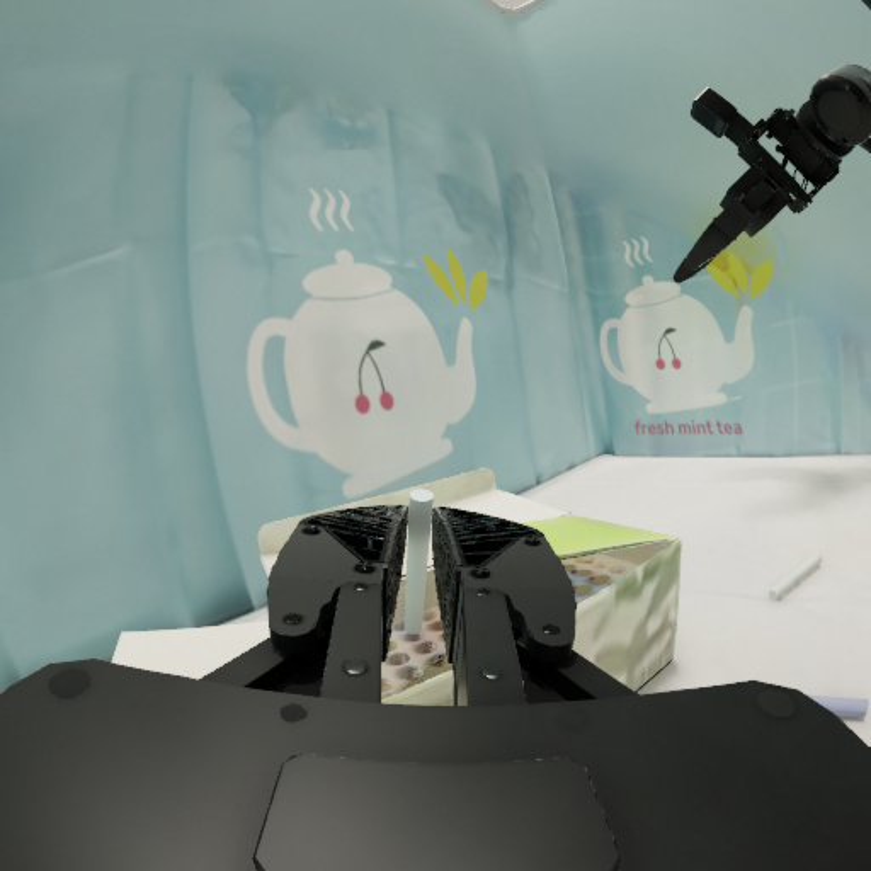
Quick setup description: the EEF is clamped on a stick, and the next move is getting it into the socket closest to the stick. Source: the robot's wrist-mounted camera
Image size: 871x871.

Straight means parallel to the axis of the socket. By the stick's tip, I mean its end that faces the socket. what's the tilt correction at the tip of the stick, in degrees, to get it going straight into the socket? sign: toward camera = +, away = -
+19°

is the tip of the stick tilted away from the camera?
yes

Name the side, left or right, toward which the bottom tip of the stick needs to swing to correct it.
right

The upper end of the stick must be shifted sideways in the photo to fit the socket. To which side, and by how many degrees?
Left, 10°

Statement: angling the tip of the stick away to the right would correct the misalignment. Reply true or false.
true
